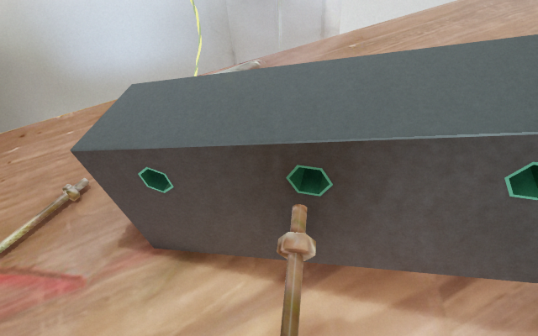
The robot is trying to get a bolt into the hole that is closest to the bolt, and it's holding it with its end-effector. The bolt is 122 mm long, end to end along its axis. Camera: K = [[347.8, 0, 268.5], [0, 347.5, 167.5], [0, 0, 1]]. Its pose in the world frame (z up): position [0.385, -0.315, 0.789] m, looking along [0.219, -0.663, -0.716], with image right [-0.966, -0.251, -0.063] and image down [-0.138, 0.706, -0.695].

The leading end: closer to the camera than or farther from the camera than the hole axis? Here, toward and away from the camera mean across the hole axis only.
Closer

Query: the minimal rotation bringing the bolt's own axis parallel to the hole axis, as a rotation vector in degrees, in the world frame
[10, 0, -7]

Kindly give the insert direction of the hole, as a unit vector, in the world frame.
[0.00, -1.00, 0.00]

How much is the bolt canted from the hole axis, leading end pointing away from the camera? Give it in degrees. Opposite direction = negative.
-9

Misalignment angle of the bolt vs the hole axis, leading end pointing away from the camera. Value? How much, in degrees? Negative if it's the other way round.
-9

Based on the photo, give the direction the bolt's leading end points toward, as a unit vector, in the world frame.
[0.12, -0.98, 0.17]

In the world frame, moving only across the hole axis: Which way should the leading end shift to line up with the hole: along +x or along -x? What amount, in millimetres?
-x, 0.2 mm

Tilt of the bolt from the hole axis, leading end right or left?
Left

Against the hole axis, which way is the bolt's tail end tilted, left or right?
Right
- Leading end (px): (299,207)
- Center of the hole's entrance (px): (309,181)
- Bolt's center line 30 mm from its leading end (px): (291,312)
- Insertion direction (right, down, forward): [0.25, -0.71, 0.66]
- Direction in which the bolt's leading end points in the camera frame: [0.12, -0.83, 0.55]
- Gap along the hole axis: 15.5 mm
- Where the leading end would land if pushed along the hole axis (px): (308,171)
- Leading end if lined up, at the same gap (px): (300,217)
